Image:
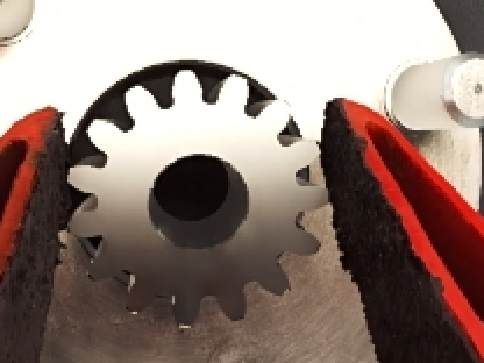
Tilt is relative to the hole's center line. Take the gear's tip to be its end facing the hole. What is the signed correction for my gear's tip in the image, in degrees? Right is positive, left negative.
-2°
